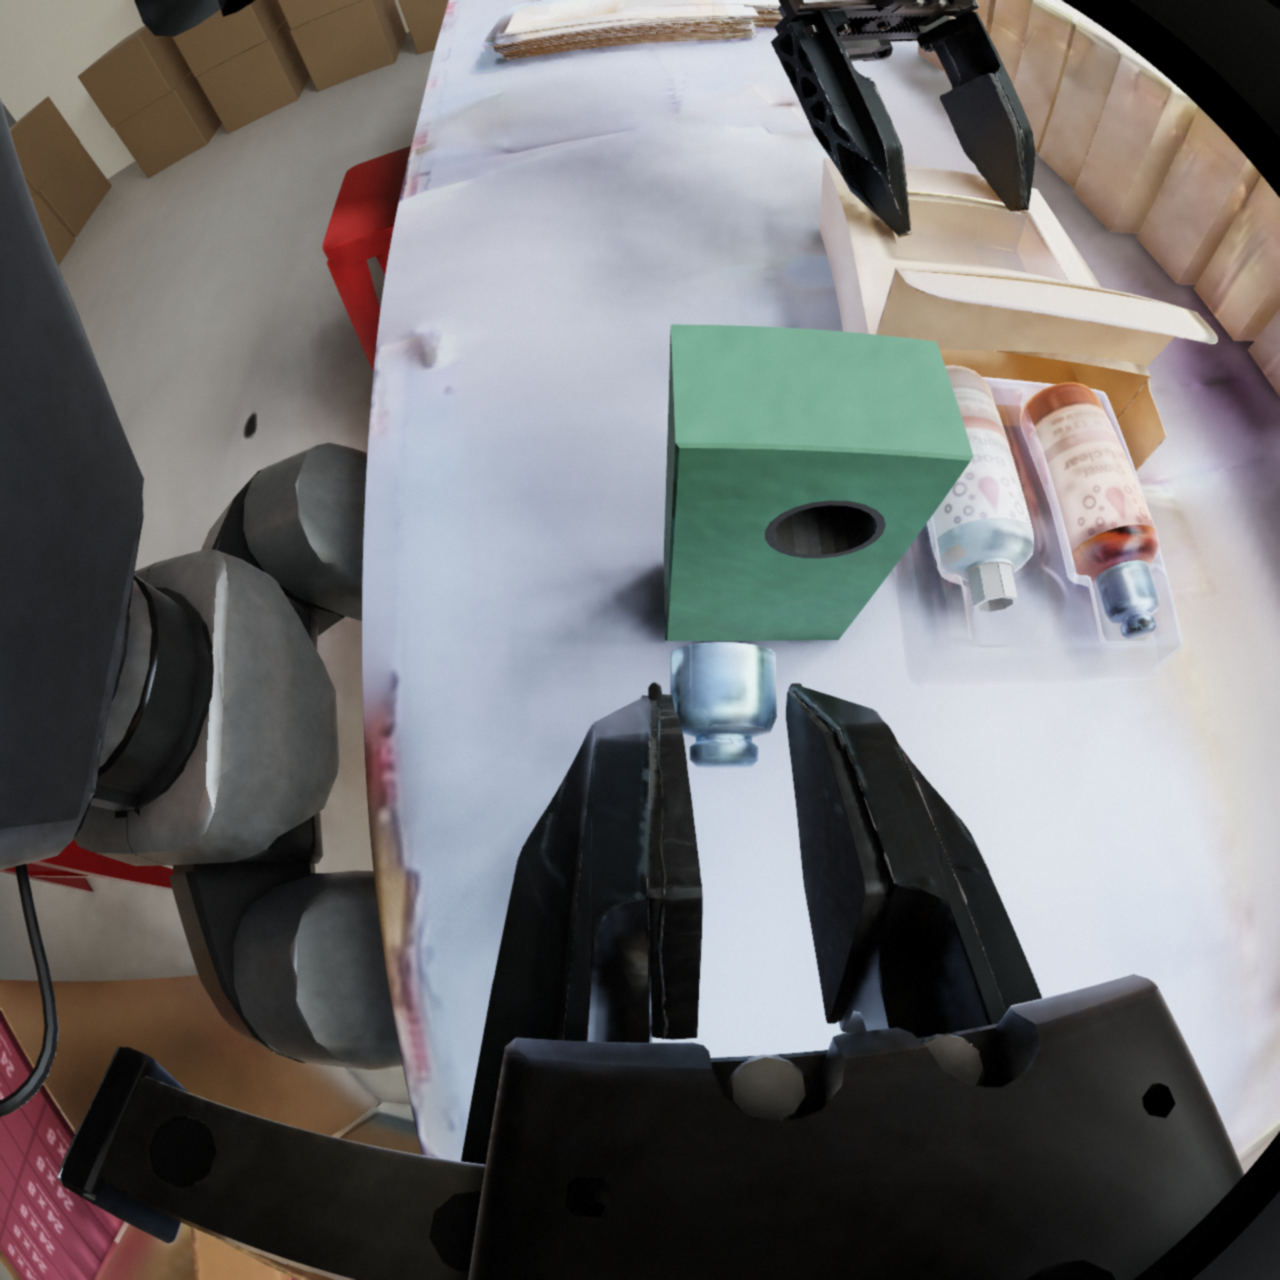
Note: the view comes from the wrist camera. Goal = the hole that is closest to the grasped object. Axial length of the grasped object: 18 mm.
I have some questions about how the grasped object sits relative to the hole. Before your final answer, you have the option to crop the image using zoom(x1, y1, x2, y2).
zoom(490, 370, 970, 850)
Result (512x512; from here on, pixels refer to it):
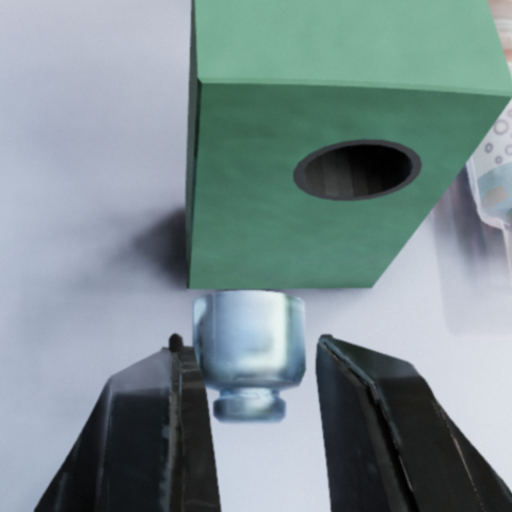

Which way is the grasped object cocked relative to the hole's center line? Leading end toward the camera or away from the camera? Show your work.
If it were straight, the grasped object would be seen about 72° from end-on
It's seen about 76° from end-on
Its rear end leans 76 - 72 = 4° away from the camera, so its leading end points toward the camera
Final answer: Toward

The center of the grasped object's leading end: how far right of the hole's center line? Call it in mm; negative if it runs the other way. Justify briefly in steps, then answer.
Leading end at (248, 303), hole at (357, 172)
Gap along the axis ≈ 22.8 mm
Pushed straight in, it lands at (241, 172)
Its miss has a component of 115.9 px left
Scale that way ≈ 5.95 px/mm
Offset = 115.9 / 5.95 = 19.5 mm
Final answer: -19.5
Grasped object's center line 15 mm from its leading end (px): (249, 400)
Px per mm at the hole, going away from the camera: 2.8
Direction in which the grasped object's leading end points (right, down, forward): [0.01, -0.96, 0.27]
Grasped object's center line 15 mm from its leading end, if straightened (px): (251, 399)
